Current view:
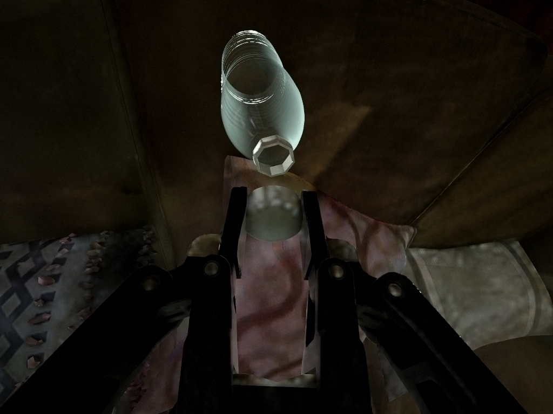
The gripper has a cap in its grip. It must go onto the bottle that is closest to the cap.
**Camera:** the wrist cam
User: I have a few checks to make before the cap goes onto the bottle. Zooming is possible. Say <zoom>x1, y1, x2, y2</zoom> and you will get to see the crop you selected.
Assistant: <zoom>220, 110, 350, 240</zoom>
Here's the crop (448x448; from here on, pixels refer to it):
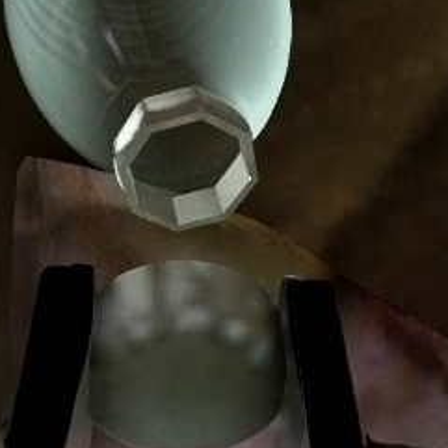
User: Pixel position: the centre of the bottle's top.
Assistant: (189, 175)
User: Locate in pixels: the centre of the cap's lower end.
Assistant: (182, 334)
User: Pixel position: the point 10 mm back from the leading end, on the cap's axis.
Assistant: (182, 387)
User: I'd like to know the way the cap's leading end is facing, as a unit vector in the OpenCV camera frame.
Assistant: [-0.01, -0.73, 0.69]
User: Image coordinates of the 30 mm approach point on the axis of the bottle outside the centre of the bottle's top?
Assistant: (218, 296)
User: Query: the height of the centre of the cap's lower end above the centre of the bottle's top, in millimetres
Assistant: 32.5
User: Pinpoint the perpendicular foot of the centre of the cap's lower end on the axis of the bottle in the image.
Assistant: (221, 308)
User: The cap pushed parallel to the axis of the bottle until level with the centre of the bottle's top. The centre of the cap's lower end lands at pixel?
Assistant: (157, 200)
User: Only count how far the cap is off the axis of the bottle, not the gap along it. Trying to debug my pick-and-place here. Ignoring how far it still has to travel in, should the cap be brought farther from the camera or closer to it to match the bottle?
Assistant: Closer
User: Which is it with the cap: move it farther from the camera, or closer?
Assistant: Move it closer to the camera, 3.7 mm.
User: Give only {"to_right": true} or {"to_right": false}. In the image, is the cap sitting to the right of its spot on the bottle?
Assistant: {"to_right": false}
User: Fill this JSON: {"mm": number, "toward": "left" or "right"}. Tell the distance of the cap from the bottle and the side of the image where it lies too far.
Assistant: {"mm": 6.3, "toward": "left"}
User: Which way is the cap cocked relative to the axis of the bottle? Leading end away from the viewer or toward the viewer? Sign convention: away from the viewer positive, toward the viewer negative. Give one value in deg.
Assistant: 2
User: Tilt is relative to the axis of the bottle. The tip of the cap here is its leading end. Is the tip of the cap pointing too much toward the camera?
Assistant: No
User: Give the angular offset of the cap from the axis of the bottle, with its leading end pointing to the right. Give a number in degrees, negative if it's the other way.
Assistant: 7
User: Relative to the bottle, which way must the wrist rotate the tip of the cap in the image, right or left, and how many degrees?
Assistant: Left, 7 degrees
